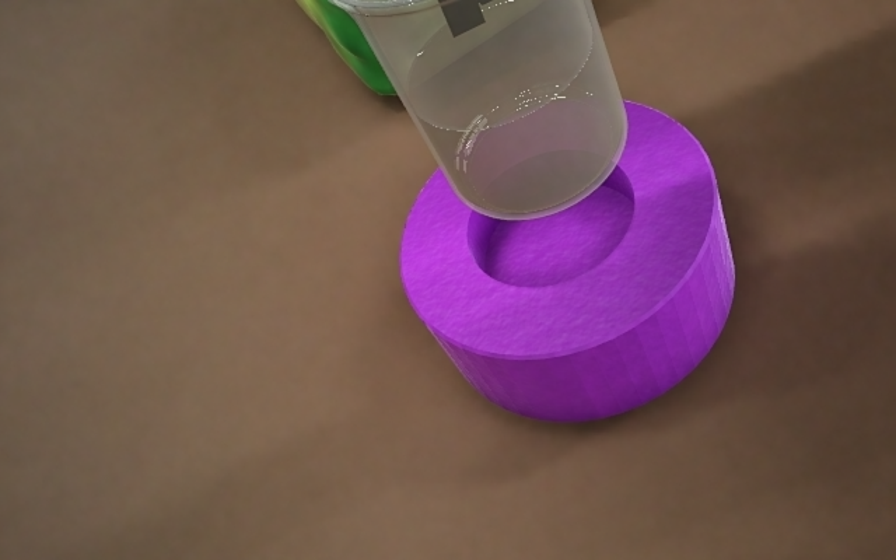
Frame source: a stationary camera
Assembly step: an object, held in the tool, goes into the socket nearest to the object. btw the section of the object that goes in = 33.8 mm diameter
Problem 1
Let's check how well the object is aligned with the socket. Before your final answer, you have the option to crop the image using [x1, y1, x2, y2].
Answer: [310, 0, 770, 460]
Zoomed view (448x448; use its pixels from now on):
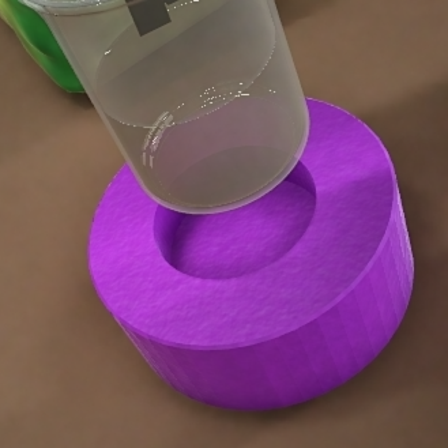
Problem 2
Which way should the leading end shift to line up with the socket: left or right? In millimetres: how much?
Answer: left, 3.2 mm
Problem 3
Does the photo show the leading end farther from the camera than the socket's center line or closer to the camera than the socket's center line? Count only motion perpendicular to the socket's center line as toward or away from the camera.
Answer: closer
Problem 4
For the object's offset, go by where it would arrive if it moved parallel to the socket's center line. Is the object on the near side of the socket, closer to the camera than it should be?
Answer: Yes
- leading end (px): (224, 151)
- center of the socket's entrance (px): (231, 209)
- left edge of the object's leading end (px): (147, 187)
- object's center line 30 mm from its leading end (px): (169, 27)
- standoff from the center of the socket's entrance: 17.7 mm
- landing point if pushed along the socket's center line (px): (249, 209)
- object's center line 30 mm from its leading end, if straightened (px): (170, 28)
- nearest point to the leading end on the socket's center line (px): (205, 152)
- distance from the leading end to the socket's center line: 3.8 mm
